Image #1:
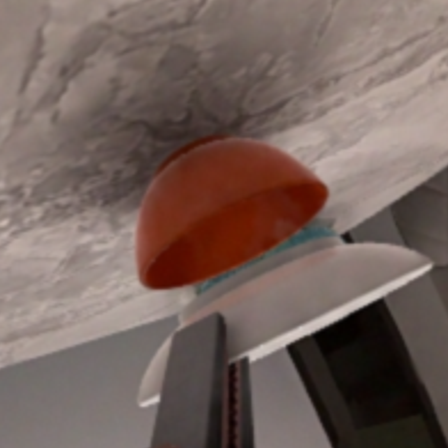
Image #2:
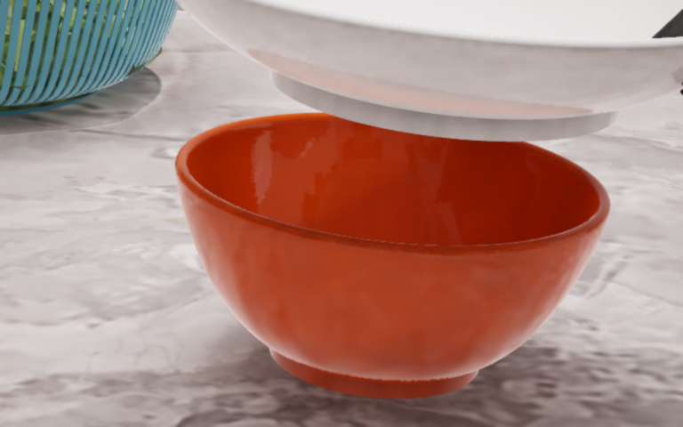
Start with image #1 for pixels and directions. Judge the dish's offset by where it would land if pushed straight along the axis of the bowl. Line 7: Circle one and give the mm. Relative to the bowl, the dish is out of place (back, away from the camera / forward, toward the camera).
Forward, toward the camera, 21.6 mm
